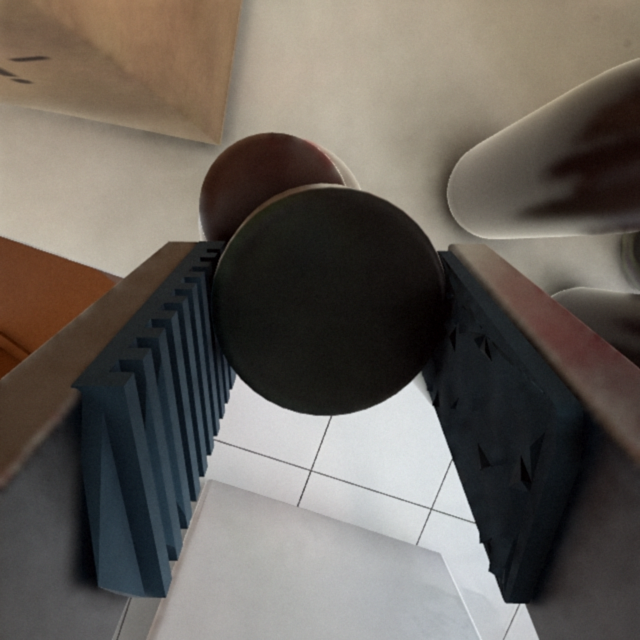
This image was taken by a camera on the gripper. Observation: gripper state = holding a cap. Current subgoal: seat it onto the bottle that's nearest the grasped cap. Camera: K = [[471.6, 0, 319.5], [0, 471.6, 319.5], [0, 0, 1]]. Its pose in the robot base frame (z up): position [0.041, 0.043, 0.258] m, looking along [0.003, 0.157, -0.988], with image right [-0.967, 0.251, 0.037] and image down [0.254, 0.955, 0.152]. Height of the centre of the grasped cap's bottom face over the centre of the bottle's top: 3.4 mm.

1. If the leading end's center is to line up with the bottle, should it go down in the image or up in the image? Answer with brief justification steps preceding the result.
Leading end at x=322, y=285, bottle at x=272, y=209
Gap along the axis ≈ 3.4 mm
Pushed straight on, it lands at x=321, y=283
Its miss has a component of 74.9 px down in the image
Scale that way ≈ 6.11 px/mm
Offset = 74.9 / 6.11 = 12.3 mm
So: up
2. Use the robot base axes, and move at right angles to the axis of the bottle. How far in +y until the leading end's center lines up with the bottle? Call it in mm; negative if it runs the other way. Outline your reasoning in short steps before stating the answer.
Move right ≈ -8.0 mm, along [-0.97, 0.25, 0.00]
Move down in the image ≈ -12.2 mm, along [0.25, 0.97, 0.00]
y: -8.0 × 0.25 + -12.2 × 0.97 = -13.8 mm
So: -13.8
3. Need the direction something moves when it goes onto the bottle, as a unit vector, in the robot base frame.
[0.00, 0.00, -1.00]
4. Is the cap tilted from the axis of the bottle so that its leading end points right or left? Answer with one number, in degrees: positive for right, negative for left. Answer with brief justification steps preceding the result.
Leading end at x=322, y=285
10 mm back along its center line: x=328, y=302
If it were straight, that would be at x=325, y=291
The difference has a component of 3.2 px right
At about 7.13 px/mm, that's 3.2 / 7.13 = 0.4 mm
Its tail end leans asin(0.4 / 10) = 2° that way, so its leading end points left
So: -2
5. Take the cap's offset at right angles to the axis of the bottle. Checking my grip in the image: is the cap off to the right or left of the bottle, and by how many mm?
Right, 8.0 mm
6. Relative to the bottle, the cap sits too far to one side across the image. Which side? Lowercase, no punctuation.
right
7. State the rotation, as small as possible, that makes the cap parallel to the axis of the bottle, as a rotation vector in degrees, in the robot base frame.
[9, 0, 0]
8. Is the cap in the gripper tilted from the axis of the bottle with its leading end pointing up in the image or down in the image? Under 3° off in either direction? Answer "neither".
up
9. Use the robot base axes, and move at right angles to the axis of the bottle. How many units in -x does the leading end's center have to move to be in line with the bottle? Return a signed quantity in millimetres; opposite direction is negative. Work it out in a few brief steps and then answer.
Move right ≈ -8.0 mm, along [-0.97, 0.25, 0.00]
Move down in the image ≈ -12.2 mm, along [0.25, 0.97, 0.00]
x: -8.0 × -0.97 + -12.2 × 0.25 = 4.7 mm
So: -4.7
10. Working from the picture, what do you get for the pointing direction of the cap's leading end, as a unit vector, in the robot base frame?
[0.00, -0.16, -0.99]
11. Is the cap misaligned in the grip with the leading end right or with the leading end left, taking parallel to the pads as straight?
left
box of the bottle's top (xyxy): [207, 141, 337, 274]
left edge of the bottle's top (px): x=206, y=208
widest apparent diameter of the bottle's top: 133 px
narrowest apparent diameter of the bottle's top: 128 px
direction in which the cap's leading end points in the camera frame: [-0.08, -0.30, 0.95]
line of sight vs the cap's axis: 14°
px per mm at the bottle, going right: 6.1
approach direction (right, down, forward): [-0.04, -0.15, 0.99]
